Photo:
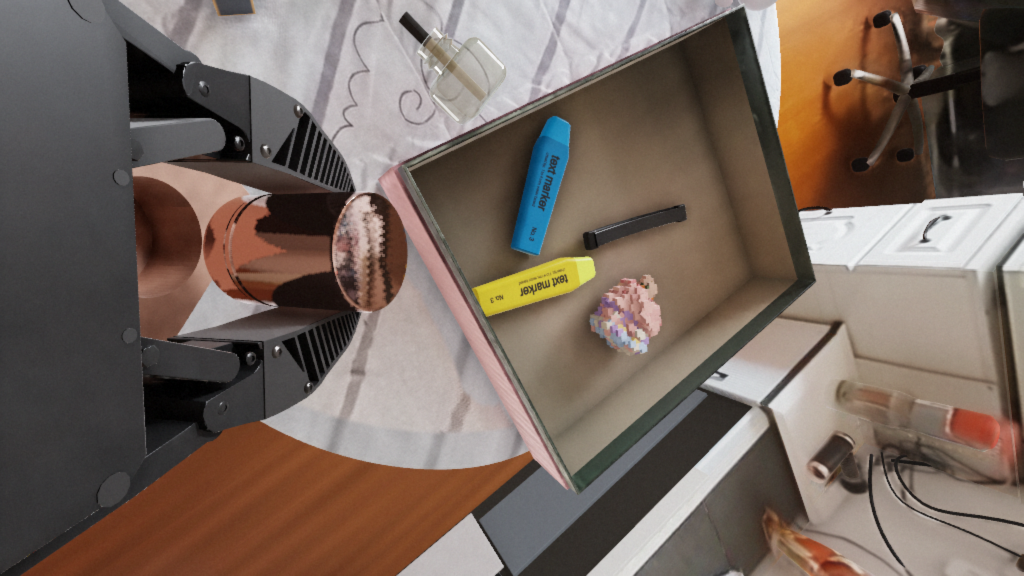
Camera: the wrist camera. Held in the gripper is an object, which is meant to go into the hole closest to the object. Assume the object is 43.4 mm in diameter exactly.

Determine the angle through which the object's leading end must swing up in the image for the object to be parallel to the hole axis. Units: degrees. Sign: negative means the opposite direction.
1
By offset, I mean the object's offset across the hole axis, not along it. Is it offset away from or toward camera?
Away
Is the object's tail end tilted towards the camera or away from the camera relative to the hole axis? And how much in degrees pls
11 degrees towards
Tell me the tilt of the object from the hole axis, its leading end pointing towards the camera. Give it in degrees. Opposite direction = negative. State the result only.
-11
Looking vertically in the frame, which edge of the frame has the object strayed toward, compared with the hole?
The bottom edge
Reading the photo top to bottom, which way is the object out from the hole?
Toward the bottom
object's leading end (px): (255, 250)
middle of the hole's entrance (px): (150, 238)
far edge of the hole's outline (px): (202, 240)
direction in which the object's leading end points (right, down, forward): [-0.95, -0.04, 0.32]
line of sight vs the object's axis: 40 degrees
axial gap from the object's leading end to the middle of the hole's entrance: 3.2 cm
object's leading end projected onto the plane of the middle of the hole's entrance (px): (184, 247)
